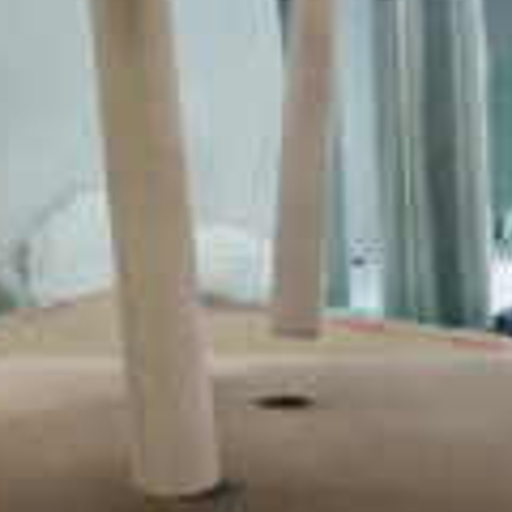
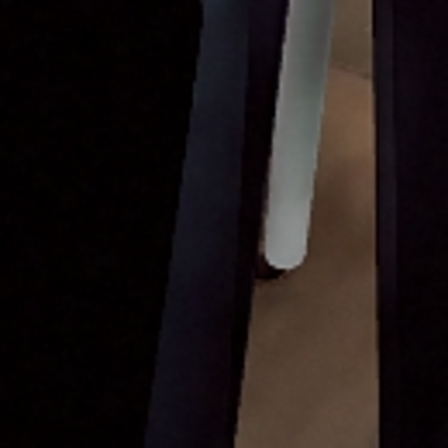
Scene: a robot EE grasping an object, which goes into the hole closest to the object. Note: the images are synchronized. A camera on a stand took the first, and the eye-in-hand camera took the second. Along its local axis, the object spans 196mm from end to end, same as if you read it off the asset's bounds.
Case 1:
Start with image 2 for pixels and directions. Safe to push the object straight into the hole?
No. Tilt the object's back end 7° to the left and 12° away from the viewer, pivoting on its bottom. Shift the object 2.1 mm to the left and 2.9 mm away from the viewer. Then push it straight in.
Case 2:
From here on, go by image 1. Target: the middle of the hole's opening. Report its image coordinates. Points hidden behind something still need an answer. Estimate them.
(282, 403)
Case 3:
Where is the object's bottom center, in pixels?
(295, 337)
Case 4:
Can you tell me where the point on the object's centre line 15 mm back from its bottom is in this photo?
(305, 165)
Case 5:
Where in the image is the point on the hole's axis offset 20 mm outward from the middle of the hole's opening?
(273, 154)
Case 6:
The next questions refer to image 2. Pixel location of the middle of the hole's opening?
(267, 265)
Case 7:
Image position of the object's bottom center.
(284, 254)
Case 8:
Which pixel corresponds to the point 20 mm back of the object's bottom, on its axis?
(294, 152)
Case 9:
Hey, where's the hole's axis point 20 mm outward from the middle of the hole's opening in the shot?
(249, 141)
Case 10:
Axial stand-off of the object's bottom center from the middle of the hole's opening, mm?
4.7 mm
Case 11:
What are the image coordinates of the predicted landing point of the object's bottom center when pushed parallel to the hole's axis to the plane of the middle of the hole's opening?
(288, 281)
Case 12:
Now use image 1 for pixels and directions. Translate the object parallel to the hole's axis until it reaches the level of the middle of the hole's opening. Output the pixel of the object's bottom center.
(297, 394)
